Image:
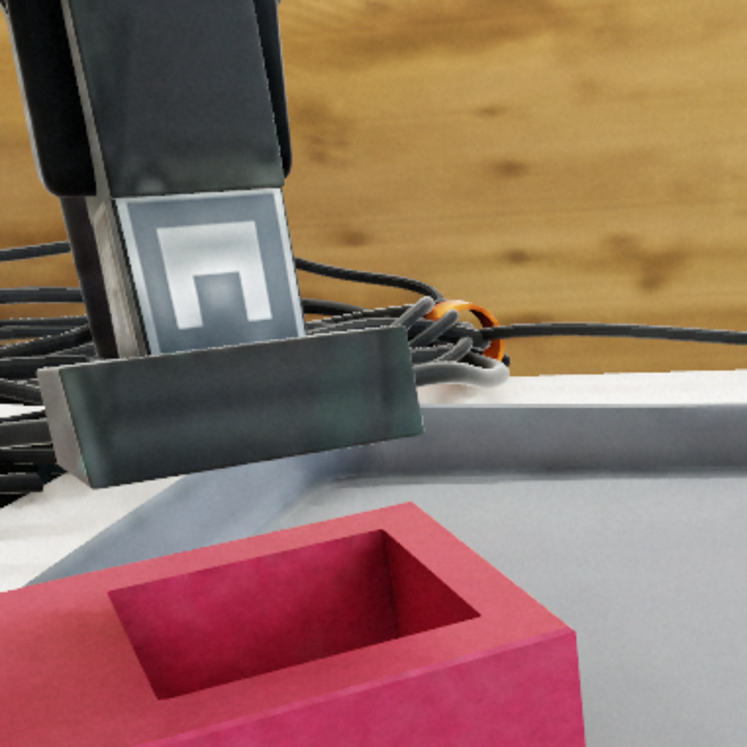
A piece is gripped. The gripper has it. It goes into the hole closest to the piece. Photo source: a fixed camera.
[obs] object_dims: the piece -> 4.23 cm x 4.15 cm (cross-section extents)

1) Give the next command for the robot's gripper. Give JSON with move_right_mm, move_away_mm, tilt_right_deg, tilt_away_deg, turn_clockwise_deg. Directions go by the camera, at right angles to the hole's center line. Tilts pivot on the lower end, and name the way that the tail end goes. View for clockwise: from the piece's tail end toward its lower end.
{"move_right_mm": 3.0, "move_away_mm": -4.4, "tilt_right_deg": -1, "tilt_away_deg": -10, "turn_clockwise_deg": 0}

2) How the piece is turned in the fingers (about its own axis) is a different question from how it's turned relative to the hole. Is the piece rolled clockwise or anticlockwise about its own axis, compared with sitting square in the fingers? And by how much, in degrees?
1.4 deg anticlockwise

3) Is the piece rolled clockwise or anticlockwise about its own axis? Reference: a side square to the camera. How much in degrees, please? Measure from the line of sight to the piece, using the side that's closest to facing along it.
9.0 deg anticlockwise
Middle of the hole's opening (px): (284, 603)
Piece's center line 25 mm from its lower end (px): (194, 263)
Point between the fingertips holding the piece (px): (165, 180)
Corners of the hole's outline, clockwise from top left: (107, 591), (384, 528), (482, 616), (150, 704)
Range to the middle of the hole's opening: 17.7 cm
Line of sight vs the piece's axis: 85.2 deg
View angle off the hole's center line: 68.3 deg
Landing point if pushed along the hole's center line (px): (260, 596)
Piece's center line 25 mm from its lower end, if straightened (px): (192, 264)
